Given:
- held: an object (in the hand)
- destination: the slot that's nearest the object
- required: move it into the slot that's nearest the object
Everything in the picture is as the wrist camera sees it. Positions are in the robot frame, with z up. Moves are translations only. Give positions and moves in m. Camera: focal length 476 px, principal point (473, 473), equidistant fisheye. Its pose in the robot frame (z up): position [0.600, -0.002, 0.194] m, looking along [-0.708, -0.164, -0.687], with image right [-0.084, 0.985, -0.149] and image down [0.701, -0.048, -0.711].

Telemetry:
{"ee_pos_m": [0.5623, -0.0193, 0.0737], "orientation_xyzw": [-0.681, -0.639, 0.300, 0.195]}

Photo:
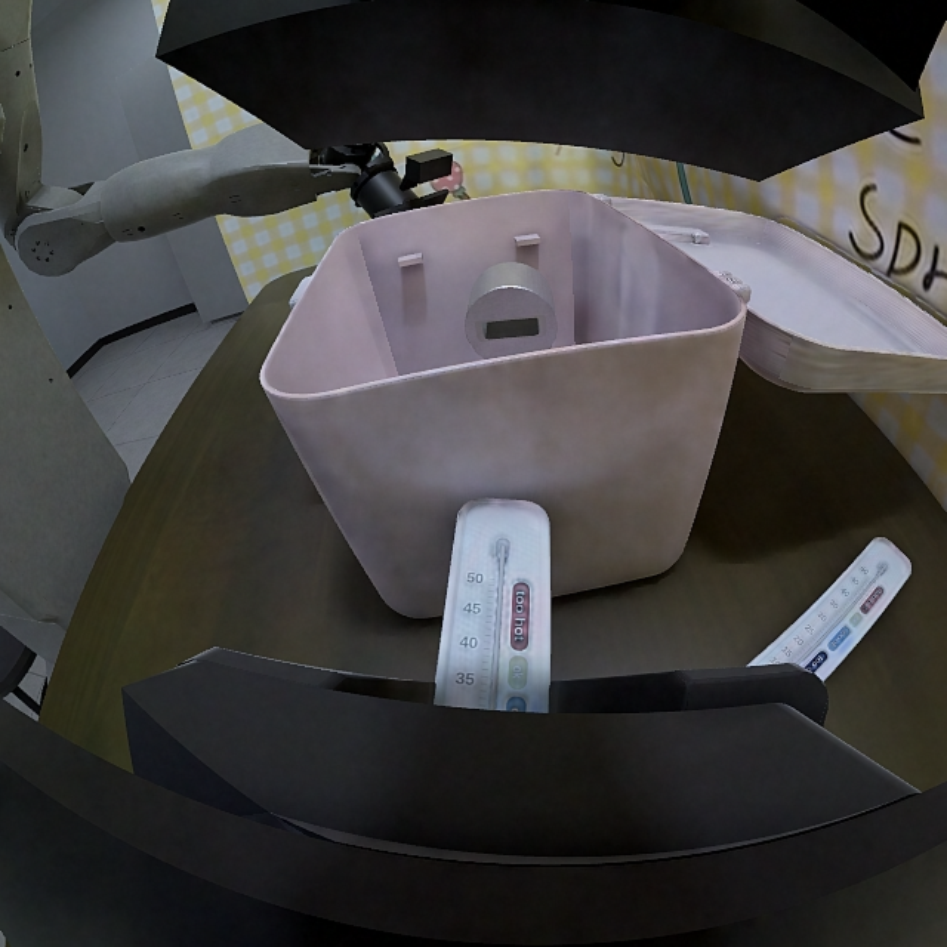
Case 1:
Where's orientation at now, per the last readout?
[-0.681, -0.639, 0.300, 0.195]

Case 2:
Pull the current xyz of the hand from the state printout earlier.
[0.5623, -0.0193, 0.0737]

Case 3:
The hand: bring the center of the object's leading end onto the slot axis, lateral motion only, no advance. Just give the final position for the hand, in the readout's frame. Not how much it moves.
[0.5623, -0.0184, 0.0763]
